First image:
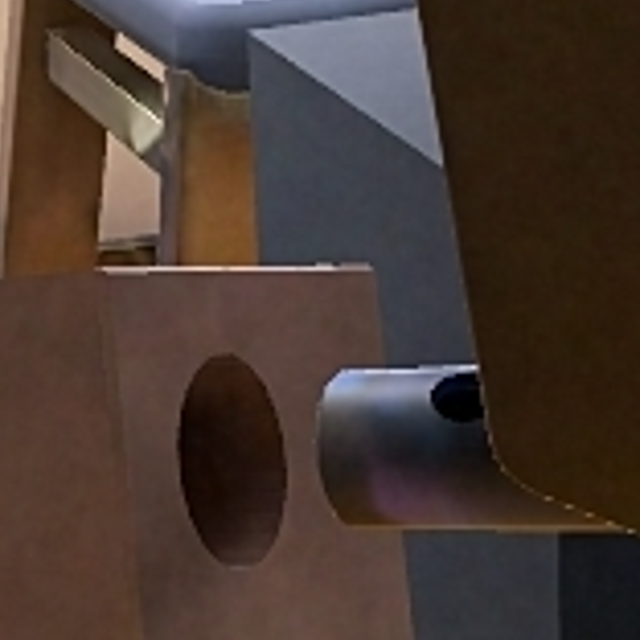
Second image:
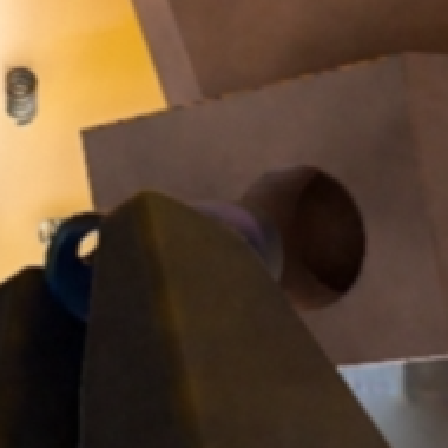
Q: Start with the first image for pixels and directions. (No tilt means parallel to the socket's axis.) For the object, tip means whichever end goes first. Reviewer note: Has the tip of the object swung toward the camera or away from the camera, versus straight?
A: The tip has swung 5° toward the camera.
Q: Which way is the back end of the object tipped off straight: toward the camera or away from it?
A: The back end is tipped away from the camera.
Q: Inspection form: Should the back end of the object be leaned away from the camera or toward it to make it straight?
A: The back end should be leaned 5° toward the camera.
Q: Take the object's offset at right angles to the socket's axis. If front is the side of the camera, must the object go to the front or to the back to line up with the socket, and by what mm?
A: To the front, 2.5 mm.
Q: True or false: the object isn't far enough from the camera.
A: False
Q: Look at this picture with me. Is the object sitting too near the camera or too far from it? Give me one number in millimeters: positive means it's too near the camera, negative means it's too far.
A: -2.5 mm
